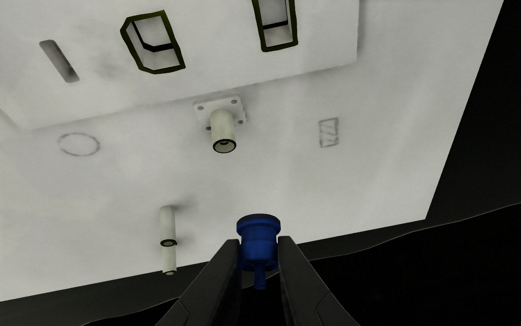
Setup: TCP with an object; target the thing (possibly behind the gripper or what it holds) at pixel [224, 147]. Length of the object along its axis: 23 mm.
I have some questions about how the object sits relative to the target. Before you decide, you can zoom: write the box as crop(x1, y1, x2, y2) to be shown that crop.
crop(80, 60, 340, 320)
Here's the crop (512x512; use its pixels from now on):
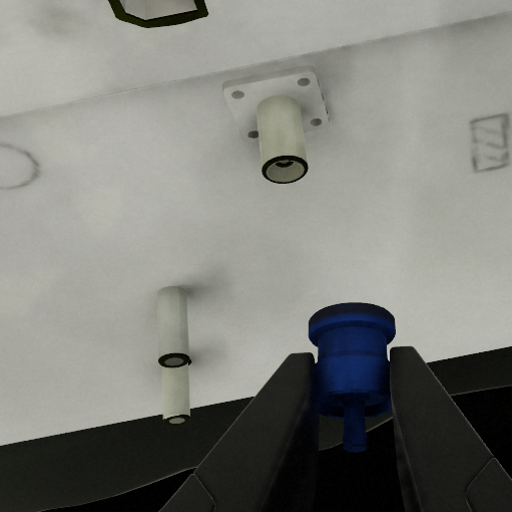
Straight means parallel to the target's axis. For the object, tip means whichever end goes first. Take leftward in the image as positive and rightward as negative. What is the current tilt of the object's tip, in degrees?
-7°
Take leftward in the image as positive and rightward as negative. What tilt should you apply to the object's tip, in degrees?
7°
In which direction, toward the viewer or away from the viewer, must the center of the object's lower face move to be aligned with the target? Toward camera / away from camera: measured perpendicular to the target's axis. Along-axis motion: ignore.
Toward
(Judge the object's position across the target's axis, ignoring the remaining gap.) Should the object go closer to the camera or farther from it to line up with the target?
Closer
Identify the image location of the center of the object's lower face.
(351, 319)
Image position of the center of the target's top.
(285, 171)
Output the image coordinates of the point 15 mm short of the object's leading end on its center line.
(353, 403)
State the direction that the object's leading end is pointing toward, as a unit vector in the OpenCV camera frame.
[-0.02, -0.84, 0.54]
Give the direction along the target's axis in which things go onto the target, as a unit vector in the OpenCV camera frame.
[-0.14, -0.82, 0.55]
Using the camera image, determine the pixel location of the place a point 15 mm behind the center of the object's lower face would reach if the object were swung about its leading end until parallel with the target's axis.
(364, 401)
